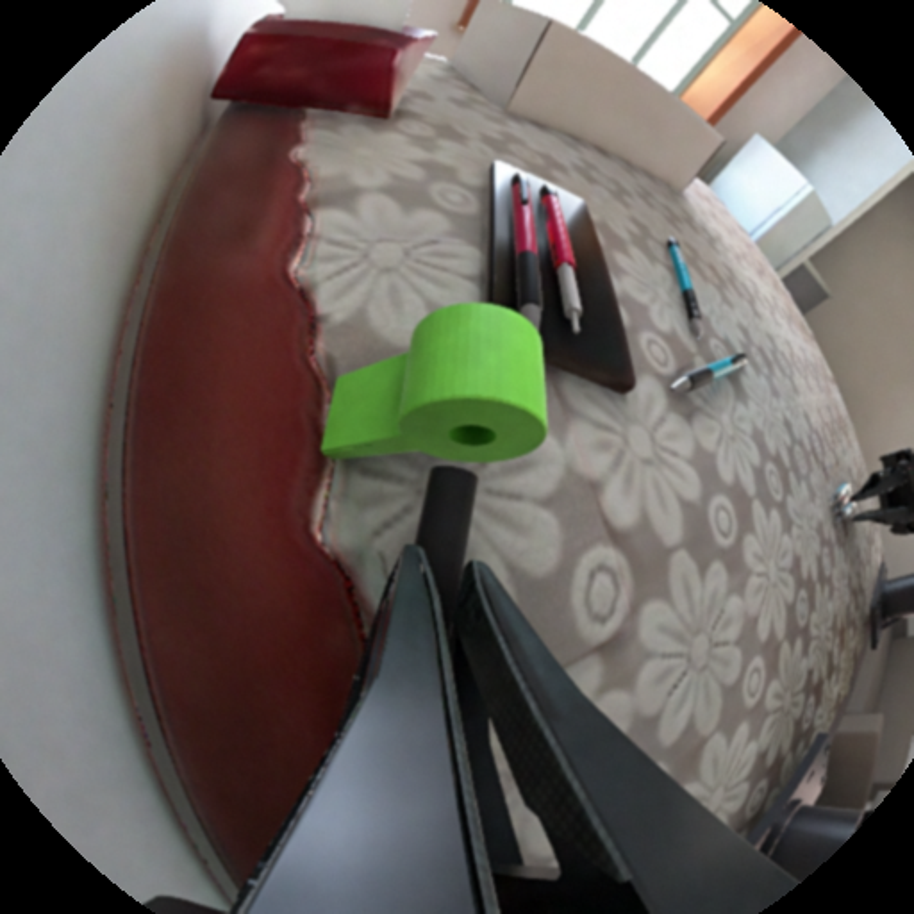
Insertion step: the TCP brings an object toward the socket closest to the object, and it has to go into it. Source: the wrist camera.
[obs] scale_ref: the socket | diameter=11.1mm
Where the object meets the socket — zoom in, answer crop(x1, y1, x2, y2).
crop(350, 270, 660, 580)
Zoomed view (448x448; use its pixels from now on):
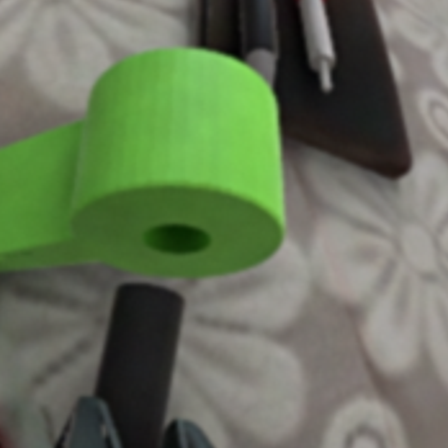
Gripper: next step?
Swing the object's back end 7° right, pivoting on its leading end. Move the object 3.5 mm right and 5.7 mm away from the camera. Then slide it straight in.
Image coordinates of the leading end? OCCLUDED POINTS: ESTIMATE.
(150, 296)
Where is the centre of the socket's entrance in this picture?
(176, 239)
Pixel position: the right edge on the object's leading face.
(185, 302)
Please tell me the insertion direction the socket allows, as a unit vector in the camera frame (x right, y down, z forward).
[0.06, -0.93, 0.37]
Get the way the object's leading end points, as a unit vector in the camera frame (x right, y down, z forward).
[0.17, -0.91, 0.38]
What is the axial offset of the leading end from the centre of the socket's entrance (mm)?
11.8
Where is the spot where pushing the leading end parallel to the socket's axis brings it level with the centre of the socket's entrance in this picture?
(154, 222)
